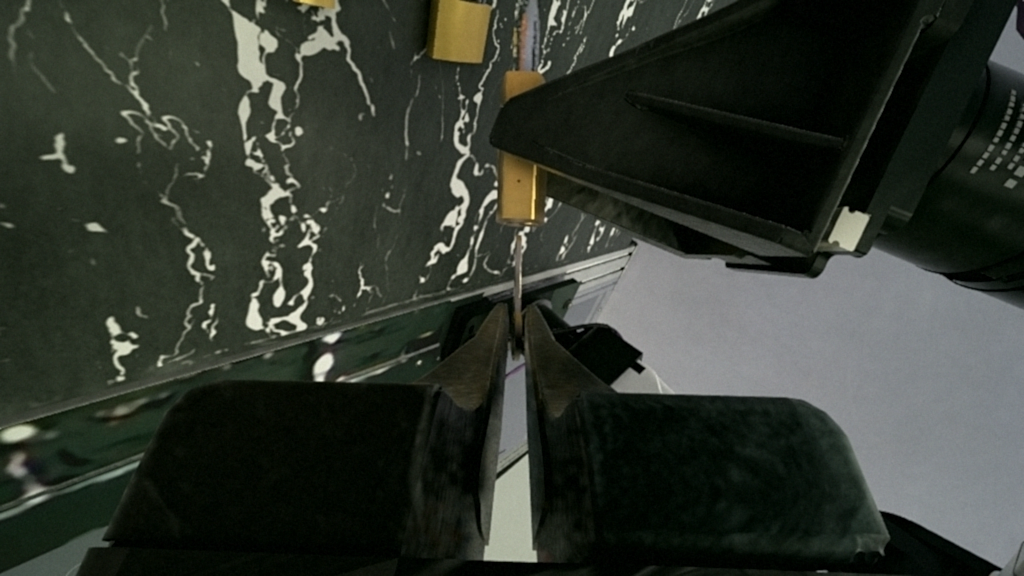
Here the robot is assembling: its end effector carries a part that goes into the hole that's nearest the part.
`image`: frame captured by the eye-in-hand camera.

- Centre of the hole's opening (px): x=520, y=224
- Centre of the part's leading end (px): x=518, y=235
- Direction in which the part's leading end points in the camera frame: [0.03, -1.00, -0.06]
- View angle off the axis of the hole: 88°
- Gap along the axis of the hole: 0.36 cm
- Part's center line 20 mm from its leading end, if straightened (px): x=516, y=295
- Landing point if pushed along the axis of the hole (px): x=519, y=224
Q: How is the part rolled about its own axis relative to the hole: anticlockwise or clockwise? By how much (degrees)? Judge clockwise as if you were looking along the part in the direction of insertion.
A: Unclear from this view: somewhere between 30° clockwise and 0°. A closer look or another angle would help.
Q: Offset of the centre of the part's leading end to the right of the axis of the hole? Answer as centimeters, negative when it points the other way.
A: -0.05
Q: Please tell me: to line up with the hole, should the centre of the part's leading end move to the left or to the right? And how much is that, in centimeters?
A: 0.05 cm right
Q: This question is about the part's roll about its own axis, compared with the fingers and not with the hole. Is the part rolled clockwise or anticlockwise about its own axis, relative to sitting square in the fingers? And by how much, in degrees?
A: Unclear from this view: probably between 29° clockwise and 0°. A closer look or another angle would help.
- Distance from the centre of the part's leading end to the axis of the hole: 0.06 cm
